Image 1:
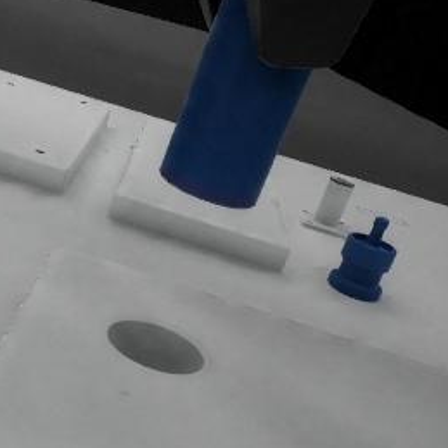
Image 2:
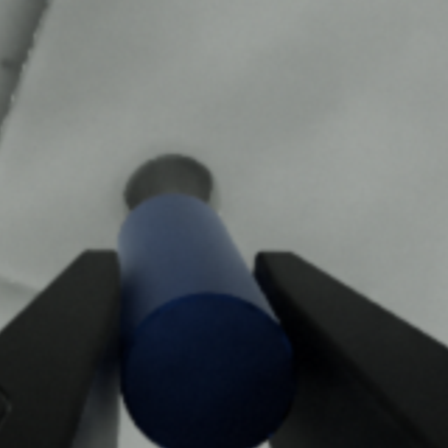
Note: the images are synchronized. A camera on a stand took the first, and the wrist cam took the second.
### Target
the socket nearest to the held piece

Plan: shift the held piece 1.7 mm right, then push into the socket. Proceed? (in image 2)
Not yet. Tilt the held piece's tail end 2 deg down in the image, pivoting on its leading end. Then make that move, and guide it straight in.
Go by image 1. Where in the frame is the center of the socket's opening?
[155, 345]
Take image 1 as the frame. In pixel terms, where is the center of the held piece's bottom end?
[206, 189]
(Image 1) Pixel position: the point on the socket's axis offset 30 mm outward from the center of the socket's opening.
[214, 182]
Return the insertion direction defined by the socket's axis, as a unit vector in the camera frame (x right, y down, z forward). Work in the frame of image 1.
[-0.26, 0.90, 0.34]
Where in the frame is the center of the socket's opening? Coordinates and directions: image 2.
[171, 202]
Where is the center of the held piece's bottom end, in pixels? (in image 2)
[172, 247]
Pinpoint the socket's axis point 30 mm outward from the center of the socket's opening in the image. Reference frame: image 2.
[185, 249]
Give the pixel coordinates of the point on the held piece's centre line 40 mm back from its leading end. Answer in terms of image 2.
[197, 340]
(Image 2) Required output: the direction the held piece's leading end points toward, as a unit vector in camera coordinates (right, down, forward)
[0.03, -0.15, 0.99]
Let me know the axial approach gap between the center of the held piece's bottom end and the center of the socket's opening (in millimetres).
28.2 mm
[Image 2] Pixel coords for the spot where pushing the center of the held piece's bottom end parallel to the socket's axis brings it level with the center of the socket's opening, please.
[162, 203]
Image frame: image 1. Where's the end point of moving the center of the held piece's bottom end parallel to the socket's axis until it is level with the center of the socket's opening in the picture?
[151, 340]
